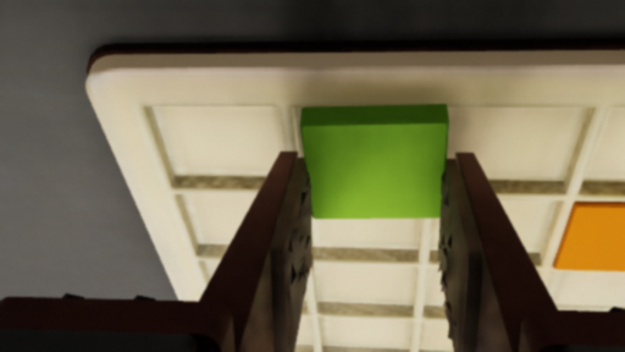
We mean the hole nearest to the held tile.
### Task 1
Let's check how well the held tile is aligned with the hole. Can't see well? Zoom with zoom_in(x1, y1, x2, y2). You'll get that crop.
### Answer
zoom_in(240, 0, 550, 310)
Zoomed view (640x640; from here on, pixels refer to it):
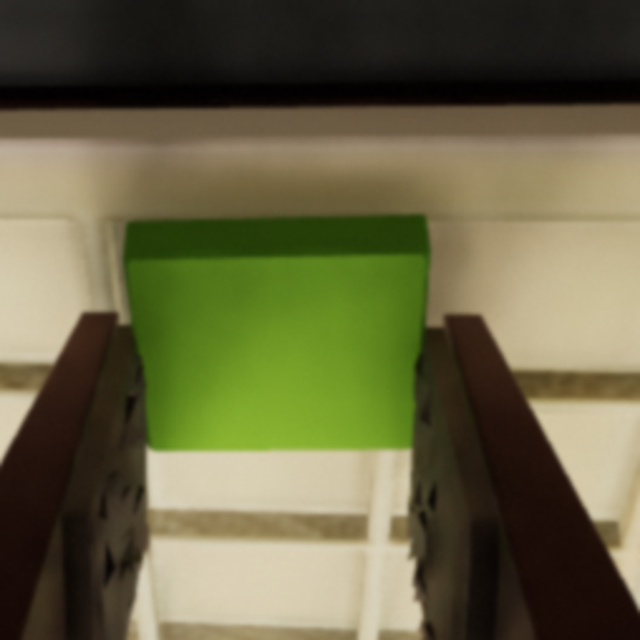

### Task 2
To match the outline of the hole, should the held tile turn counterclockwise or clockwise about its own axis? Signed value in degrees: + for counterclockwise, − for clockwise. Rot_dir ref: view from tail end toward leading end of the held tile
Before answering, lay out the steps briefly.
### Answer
Across its leading end, its midline runs from (138, 326) to (421, 322)
Matched to the hole, that would run from (138, 324) to (420, 325)
So it's rolled about 2° counterclockwise
So: -2

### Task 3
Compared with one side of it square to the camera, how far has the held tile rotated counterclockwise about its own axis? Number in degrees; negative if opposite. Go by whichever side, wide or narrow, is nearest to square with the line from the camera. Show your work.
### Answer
Across its leading end, its midline runs from (138, 326) to (421, 322)
Square to the camera, that would run from (138, 324) to (420, 325)
So it's rolled about 2° counterclockwise
So: 2

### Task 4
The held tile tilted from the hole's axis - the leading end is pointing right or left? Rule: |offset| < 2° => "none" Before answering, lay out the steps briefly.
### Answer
Leading end at (278, 324)
10 mm back along its center line: (278, 404)
If it were straight, that would be at (275, 411)
The difference has a component of 2.6 px right
At about 11.36 px/mm, that's 2.6 / 11.36 = 0.2 mm
Its tail end leans asin(0.2 / 10) = 1° that way, so its leading end points left
So: none

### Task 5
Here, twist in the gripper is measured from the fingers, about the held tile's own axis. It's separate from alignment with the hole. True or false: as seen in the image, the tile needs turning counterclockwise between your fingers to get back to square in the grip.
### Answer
False

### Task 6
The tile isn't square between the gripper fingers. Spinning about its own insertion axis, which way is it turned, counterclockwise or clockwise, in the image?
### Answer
counterclockwise

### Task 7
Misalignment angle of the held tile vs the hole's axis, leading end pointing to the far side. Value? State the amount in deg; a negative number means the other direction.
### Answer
6

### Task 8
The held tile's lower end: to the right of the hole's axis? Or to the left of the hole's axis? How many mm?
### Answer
Right, 2.7 mm

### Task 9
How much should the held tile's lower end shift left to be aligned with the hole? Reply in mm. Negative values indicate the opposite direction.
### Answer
2.7

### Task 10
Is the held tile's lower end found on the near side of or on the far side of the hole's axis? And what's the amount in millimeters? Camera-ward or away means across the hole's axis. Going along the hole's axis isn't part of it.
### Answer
Near side, 4.6 mm

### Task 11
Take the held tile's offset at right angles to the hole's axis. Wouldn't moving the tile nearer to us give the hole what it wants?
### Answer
No

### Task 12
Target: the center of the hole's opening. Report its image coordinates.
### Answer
(250, 312)

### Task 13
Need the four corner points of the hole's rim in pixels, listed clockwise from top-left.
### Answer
(101, 215), (399, 220), (382, 398), (124, 391)

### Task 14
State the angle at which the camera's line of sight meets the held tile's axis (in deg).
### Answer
45°

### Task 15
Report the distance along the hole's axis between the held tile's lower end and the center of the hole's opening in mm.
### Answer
5.1 mm

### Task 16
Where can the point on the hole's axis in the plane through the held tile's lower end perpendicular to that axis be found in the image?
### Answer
(248, 354)

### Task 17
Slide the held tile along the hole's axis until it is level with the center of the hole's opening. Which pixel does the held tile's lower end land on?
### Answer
(280, 282)

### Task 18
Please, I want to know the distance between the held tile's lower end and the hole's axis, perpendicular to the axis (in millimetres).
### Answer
5.3 mm
